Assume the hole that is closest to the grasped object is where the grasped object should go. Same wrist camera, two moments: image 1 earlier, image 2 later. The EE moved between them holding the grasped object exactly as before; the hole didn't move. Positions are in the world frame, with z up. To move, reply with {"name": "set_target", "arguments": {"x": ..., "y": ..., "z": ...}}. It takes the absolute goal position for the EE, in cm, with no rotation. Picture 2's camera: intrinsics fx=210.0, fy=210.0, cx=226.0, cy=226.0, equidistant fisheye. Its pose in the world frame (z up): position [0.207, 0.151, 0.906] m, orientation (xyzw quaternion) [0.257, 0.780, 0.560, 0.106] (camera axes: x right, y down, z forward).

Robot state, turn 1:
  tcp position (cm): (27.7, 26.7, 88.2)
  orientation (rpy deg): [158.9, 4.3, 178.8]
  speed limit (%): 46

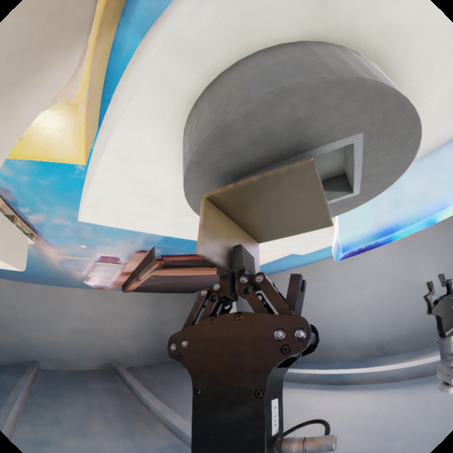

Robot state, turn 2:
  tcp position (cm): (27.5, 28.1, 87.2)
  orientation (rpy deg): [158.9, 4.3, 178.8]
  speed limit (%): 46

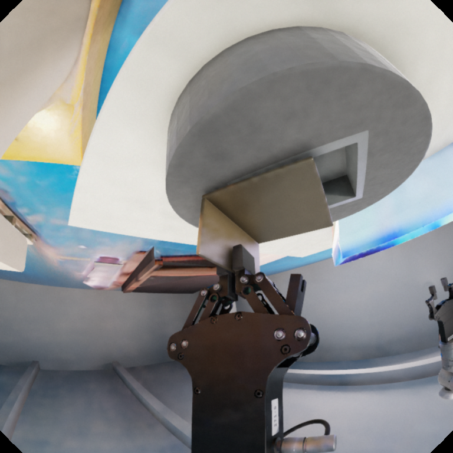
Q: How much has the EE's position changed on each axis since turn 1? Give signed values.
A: (-0.2, 1.4, -1.0)

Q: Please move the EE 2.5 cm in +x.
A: {"name": "set_target", "arguments": {"x": 30.0, "y": 28.1, "z": 87.2}}
